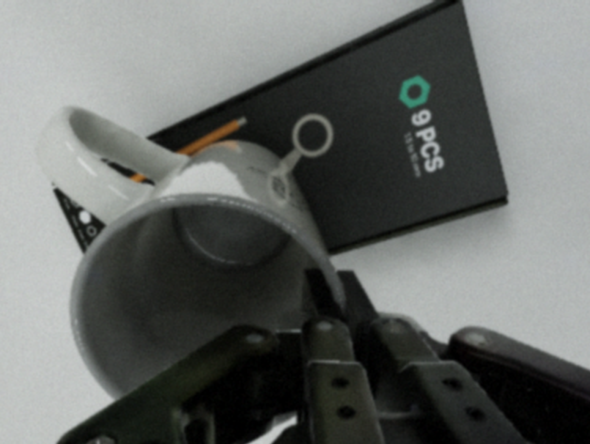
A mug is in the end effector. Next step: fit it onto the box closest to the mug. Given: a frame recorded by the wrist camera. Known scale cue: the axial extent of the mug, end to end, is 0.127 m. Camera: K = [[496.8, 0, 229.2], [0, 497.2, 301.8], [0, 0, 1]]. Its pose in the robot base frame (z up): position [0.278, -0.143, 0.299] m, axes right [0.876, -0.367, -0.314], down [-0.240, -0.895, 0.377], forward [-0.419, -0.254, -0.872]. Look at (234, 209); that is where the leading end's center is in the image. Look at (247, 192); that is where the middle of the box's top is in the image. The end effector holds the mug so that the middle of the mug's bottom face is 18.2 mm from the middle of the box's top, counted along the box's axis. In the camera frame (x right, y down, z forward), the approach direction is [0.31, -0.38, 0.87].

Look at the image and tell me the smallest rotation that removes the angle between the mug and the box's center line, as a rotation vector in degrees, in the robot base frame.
[-9, -11, 0]

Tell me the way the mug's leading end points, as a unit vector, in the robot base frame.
[-0.19, 0.16, -0.97]

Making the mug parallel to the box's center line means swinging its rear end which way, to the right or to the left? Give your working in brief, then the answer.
Leading end at (234, 209)
50 mm back along its center line: (227, 242)
If it were straight, that would be at (200, 233)
The difference has a component of 25.9 px to the right
At about 2.15 px/mm, that's 25.9 / 2.15 = 12.0 mm
Its rear end leans asin(12.0 / 50) = 14° that way, so its leading end points to the left
So: Left

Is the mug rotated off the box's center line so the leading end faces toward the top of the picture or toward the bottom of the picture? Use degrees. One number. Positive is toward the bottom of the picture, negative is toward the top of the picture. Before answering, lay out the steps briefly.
Leading end at (234, 209)
50 mm back along its center line: (227, 242)
If it were straight, that would be at (200, 233)
The difference has a component of 7.8 px toward the bottom of the picture
At about 2.21 px/mm, that's 7.8 / 2.21 = 3.5 mm
Its rear end leans asin(3.5 / 50) = 4° that way, so its leading end points toward the top of the picture
So: -4

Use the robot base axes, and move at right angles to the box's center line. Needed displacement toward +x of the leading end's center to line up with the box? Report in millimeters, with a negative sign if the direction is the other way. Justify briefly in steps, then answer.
Move to the right ≈ 1.3 mm, along [0.92, -0.39, 0.00]
Move toward the bottom of the picture ≈ -5.4 mm, along [-0.39, -0.92, 0.00]
x: 1.3 × 0.92 + -5.4 × -0.39 = 3.3 mm
So: 3.3

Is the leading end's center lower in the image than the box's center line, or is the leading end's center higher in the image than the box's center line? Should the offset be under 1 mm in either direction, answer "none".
Lower

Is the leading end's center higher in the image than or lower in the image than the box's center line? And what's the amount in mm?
Lower, 5.4 mm
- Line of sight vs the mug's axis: 17°
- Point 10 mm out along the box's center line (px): (241, 195)
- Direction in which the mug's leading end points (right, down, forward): [0.08, -0.46, 0.89]
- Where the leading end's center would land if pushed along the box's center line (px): (244, 202)
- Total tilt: 15°
